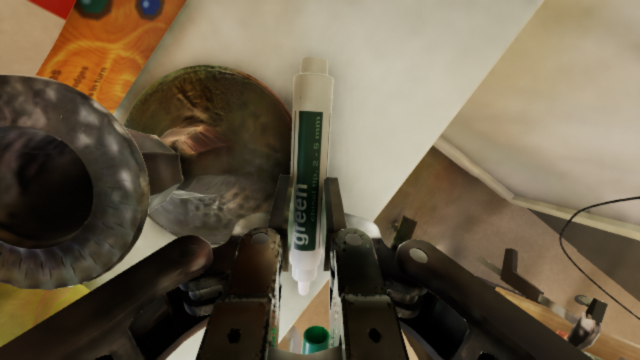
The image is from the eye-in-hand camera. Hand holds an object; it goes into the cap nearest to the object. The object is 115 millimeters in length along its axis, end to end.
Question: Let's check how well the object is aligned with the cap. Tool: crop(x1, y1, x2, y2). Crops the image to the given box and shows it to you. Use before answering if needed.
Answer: crop(240, 160, 440, 360)
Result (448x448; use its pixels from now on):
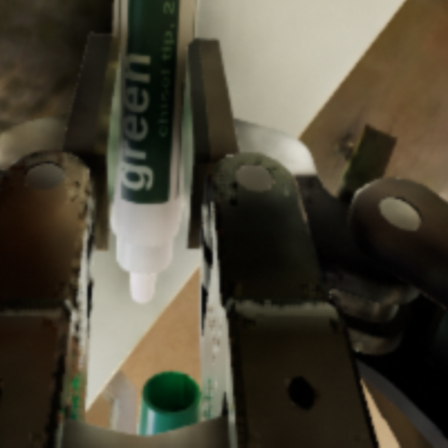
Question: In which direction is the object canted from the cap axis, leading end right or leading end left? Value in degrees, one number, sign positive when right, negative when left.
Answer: -1
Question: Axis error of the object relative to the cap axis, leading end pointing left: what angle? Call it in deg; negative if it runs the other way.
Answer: 1
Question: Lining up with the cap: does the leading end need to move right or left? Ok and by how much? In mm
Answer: right, 8.2 mm
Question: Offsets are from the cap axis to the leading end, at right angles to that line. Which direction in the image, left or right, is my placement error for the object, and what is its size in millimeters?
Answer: Left, 8.2 mm
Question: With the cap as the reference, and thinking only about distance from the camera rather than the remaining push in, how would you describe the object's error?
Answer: Closer to the camera than the target
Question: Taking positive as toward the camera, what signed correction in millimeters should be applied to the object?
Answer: -5.7 mm
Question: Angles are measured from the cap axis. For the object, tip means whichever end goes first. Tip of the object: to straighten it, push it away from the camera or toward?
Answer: Toward
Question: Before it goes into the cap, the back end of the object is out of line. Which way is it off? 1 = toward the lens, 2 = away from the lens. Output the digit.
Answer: 1
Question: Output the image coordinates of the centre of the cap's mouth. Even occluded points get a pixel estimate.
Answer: [171, 391]
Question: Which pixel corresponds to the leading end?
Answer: [142, 302]
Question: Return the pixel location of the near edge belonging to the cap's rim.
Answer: [171, 412]
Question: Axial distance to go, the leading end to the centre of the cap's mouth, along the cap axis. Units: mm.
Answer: 28.0 mm
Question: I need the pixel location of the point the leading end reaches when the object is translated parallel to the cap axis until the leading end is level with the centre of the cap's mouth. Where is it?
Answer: [138, 408]
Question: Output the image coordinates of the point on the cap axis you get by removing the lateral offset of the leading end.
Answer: [176, 289]
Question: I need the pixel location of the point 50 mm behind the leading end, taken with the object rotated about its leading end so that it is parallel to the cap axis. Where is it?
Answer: [149, 96]
